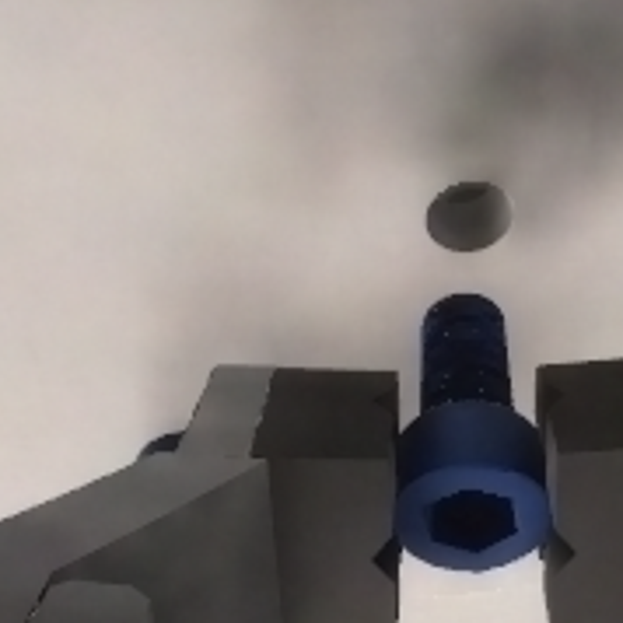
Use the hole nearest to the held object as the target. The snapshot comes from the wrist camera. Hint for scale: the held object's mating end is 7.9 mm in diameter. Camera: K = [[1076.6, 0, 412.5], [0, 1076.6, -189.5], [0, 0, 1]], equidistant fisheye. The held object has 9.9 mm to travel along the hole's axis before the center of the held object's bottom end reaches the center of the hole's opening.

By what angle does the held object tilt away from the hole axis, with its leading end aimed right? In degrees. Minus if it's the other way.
5
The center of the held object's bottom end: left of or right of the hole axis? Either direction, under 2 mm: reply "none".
left
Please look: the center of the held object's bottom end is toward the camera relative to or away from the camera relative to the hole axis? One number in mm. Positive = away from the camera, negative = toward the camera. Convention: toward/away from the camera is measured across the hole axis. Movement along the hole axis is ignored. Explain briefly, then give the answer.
Leading end at (462,323), hole at (470,217)
Gap along the axis ≈ 9.9 mm
Pushed straight in, it lands at (449,261)
Its miss has a component of 38.2 px away from the camera
Scale that way ≈ 7.49 px/mm
Offset = 38.2 / 7.49 = 5.1 mm
So: 5.1
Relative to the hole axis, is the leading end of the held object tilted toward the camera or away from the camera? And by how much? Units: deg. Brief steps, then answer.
If it were straight, the held object would be seen about 43° from end-on
It's seen about 34° from end-on
Its tail end leans 43 - 34 = 9° toward the camera, so its leading end points away from the camera
So: away, 9°
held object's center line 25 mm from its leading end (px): (470,497)
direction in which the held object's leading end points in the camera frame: [0.02, -0.12, 0.99]
